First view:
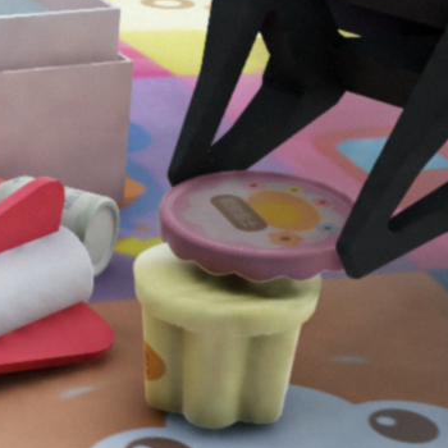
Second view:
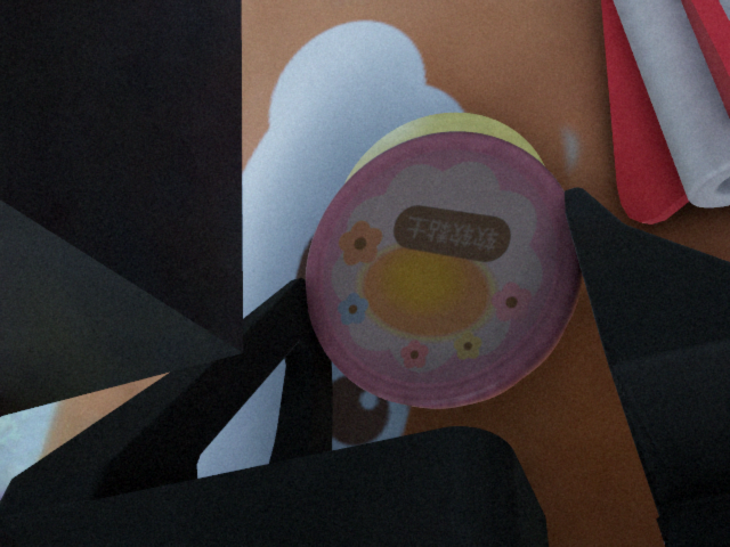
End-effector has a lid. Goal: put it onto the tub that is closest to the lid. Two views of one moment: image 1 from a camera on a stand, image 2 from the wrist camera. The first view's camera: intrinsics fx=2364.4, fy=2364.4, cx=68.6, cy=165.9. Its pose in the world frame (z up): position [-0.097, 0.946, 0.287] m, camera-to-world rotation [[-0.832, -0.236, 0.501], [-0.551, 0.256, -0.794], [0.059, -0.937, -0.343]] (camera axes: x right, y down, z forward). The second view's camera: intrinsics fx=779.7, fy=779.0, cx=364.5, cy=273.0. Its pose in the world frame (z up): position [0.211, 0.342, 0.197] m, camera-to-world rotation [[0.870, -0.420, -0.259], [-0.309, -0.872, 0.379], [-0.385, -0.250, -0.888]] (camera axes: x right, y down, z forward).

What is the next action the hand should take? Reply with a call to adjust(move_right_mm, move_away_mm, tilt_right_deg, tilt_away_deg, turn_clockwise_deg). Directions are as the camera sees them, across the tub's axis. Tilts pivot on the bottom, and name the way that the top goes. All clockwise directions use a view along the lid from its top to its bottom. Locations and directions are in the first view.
adjust(-8.4, -12.2, 1, 3, 0)
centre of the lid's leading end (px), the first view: [261, 238]
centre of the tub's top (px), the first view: [227, 273]
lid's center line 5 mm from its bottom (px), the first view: [262, 221]
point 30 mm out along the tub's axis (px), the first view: [236, 170]
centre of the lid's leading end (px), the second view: [444, 273]
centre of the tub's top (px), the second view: [437, 219]
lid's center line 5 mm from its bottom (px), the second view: [436, 265]
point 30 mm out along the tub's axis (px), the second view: [389, 170]
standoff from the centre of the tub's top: 6 mm
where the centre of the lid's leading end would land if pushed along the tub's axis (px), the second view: [453, 280]
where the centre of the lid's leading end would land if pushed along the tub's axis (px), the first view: [259, 259]
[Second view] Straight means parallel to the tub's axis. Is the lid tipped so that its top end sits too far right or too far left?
left
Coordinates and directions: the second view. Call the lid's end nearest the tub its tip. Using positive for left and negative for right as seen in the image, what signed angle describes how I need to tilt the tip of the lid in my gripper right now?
2°
